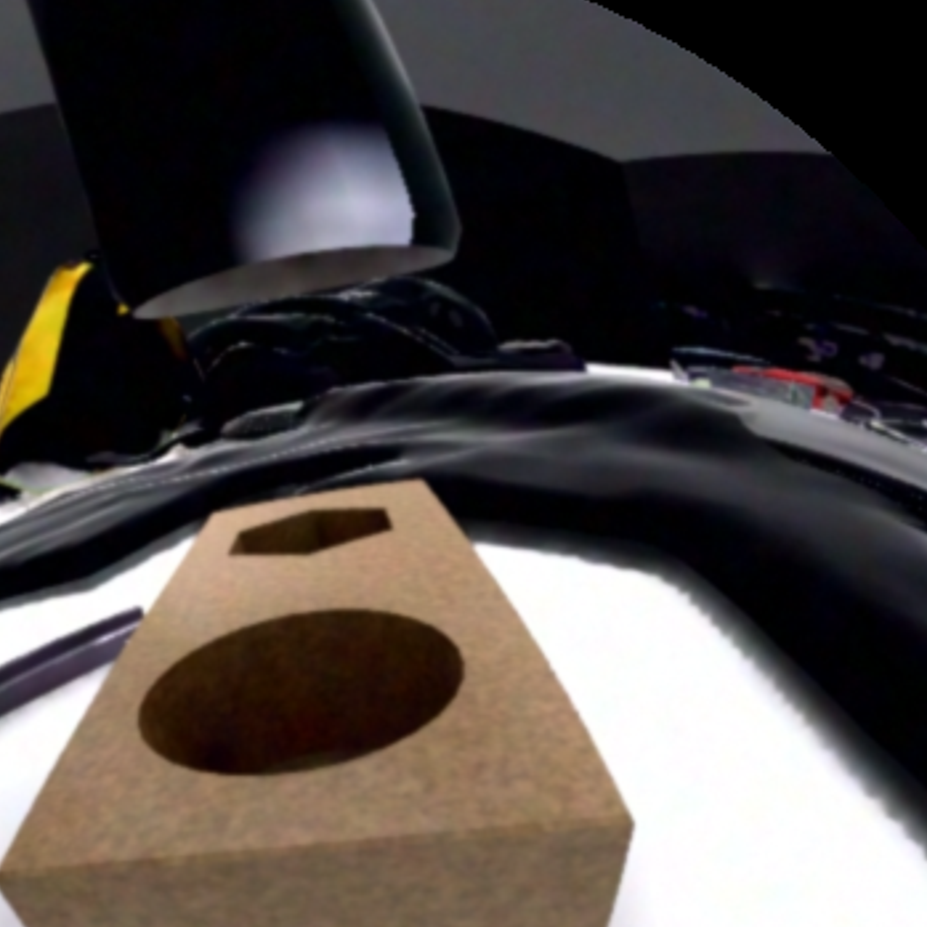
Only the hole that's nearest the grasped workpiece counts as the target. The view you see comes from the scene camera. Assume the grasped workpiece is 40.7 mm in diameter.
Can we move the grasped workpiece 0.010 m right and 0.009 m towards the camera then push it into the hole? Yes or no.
No. That move goes the wrong way. Move the grasped workpiece 0.010 m left and 0.009 m towards the camera. Then slide it straight in.
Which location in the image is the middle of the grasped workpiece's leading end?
[292, 279]
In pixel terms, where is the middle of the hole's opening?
[296, 674]
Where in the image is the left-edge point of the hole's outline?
[139, 705]
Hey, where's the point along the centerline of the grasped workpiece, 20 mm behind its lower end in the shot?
[248, 139]
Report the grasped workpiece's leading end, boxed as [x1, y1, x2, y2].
[127, 243, 460, 320]
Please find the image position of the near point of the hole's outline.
[302, 772]
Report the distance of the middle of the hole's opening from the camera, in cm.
8.2 cm
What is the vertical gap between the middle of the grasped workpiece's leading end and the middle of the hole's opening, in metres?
0.049 m
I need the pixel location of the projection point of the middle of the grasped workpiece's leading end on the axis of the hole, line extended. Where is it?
[196, 288]
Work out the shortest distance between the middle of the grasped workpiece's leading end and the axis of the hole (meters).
0.014 m
